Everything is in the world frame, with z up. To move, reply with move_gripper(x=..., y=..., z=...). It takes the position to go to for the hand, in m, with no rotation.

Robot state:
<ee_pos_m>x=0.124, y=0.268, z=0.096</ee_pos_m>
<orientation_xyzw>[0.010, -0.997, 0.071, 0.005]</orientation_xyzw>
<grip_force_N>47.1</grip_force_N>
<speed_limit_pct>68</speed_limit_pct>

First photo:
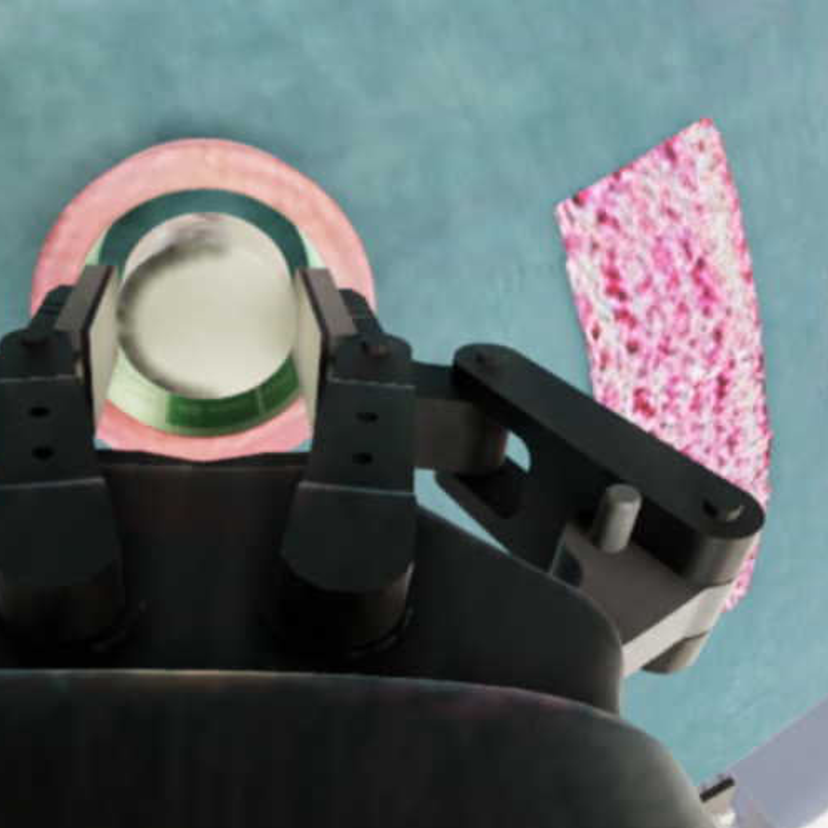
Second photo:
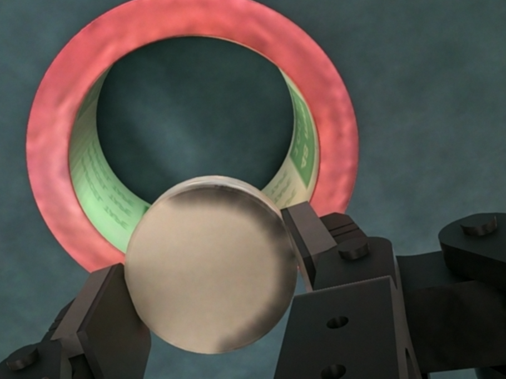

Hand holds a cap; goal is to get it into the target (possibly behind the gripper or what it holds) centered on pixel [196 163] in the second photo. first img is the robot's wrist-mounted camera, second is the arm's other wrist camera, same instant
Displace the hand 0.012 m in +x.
move_gripper(x=0.136, y=0.268, z=0.096)

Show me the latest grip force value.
47.1 N
